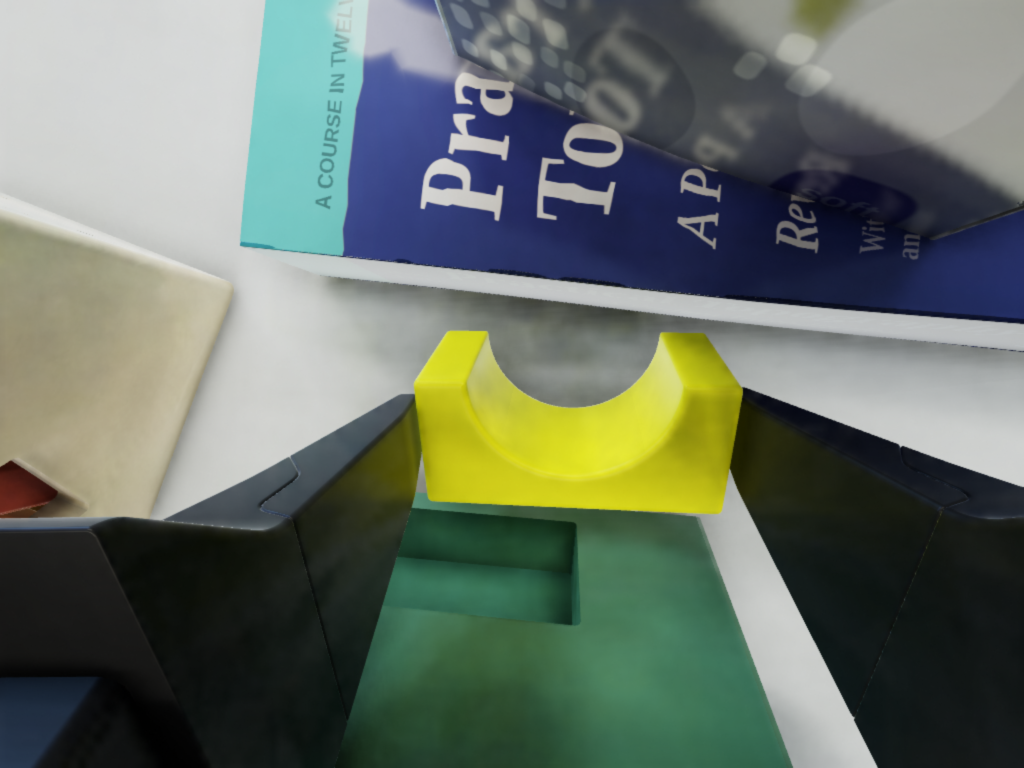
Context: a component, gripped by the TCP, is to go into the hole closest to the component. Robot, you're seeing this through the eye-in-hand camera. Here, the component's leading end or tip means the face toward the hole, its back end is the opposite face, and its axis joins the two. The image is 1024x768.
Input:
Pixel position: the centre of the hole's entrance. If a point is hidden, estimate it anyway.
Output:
[444, 555]
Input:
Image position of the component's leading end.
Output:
[570, 468]
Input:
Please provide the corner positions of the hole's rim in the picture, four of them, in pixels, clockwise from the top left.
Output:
[341, 501], [576, 522], [580, 626], [280, 595]
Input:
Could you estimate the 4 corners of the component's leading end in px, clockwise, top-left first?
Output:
[455, 432], [691, 439], [722, 517], [426, 504]
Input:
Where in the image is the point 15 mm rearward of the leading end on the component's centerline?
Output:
[571, 411]
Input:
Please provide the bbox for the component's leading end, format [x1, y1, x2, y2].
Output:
[426, 432, 722, 517]
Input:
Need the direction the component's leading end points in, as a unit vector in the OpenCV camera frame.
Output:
[0.03, 0.91, 0.42]
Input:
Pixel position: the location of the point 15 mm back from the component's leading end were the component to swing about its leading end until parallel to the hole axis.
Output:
[576, 410]
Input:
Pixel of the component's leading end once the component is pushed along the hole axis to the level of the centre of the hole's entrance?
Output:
[563, 536]
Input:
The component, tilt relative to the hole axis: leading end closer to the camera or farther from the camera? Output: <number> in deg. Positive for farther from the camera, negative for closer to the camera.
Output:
+1
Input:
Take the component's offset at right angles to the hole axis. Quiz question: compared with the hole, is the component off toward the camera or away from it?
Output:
Away from it
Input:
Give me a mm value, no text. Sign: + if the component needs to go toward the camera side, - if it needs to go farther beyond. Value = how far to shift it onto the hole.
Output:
8
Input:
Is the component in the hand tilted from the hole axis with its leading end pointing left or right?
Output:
Right
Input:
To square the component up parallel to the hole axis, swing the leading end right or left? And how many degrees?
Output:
4° left
